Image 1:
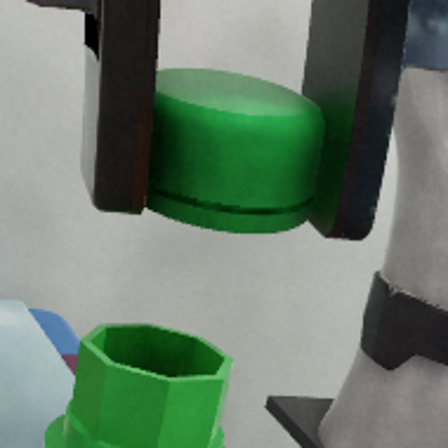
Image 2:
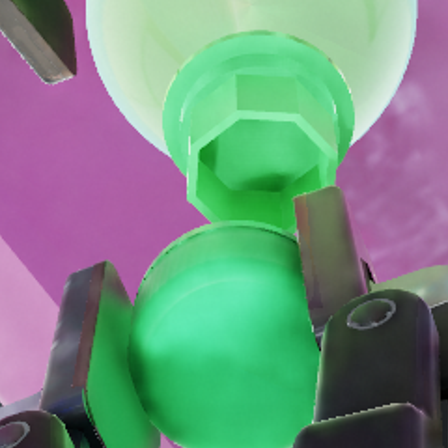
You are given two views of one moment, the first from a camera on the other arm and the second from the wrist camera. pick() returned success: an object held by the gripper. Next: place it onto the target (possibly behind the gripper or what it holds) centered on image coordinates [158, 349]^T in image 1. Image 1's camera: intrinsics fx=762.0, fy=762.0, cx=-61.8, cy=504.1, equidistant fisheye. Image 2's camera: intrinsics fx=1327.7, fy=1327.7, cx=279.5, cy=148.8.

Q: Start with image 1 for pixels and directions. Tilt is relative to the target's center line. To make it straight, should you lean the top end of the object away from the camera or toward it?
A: away
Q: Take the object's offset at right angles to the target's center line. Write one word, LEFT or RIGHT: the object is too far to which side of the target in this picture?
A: RIGHT
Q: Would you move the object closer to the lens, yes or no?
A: Yes
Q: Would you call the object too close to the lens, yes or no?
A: No
